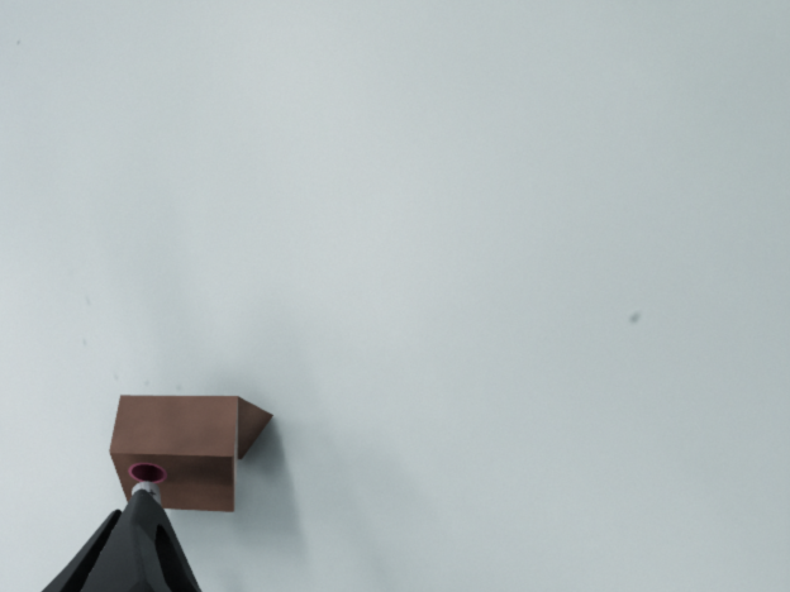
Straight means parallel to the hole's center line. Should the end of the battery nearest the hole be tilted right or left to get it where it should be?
right

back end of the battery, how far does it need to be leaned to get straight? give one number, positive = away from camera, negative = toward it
+14°

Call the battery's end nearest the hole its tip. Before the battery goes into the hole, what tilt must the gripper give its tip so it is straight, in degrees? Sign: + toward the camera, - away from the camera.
+14°

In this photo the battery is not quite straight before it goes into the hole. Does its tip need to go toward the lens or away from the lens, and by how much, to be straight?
Toward the lens, 14°
